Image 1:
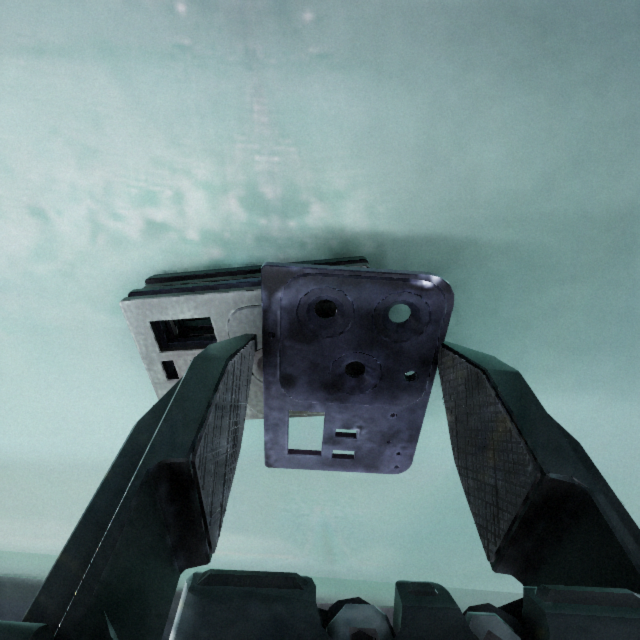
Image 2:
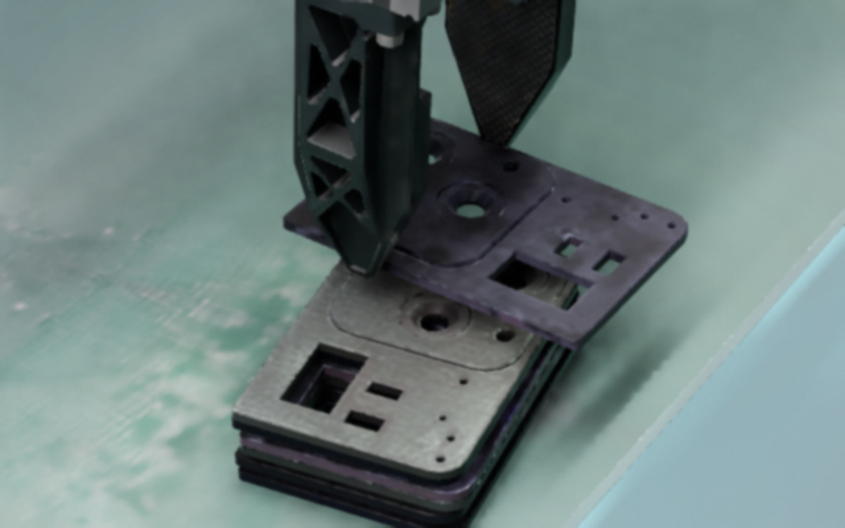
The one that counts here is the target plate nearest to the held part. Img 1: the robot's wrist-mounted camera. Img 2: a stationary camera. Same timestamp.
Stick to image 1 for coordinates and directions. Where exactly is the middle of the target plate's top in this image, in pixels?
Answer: (300, 366)
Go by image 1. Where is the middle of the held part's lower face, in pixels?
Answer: (346, 382)
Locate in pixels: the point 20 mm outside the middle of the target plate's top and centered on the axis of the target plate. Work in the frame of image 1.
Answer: (294, 409)
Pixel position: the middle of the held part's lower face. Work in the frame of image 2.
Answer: (489, 228)
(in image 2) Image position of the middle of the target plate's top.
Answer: (453, 290)
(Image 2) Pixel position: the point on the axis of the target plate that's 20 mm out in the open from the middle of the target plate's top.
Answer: (453, 217)
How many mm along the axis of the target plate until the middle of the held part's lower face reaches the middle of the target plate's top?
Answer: 7 mm
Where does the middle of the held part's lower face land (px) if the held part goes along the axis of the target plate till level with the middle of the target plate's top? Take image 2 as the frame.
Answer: (488, 253)
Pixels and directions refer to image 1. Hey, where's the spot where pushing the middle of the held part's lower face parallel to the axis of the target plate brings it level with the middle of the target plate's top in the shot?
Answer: (346, 368)
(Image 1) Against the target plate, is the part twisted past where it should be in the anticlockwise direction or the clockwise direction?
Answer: clockwise
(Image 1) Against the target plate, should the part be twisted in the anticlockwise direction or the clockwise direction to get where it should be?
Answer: anticlockwise
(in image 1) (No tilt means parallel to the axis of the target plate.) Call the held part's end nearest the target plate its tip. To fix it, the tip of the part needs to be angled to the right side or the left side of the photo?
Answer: It needs to be angled to the right side.
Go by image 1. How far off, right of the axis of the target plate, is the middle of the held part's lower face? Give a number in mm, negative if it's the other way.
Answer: +15
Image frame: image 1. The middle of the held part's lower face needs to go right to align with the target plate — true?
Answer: no
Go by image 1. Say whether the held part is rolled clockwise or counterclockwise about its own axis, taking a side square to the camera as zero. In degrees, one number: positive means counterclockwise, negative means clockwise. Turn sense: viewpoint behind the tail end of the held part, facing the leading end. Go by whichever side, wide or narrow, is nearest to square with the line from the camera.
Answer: -8.6
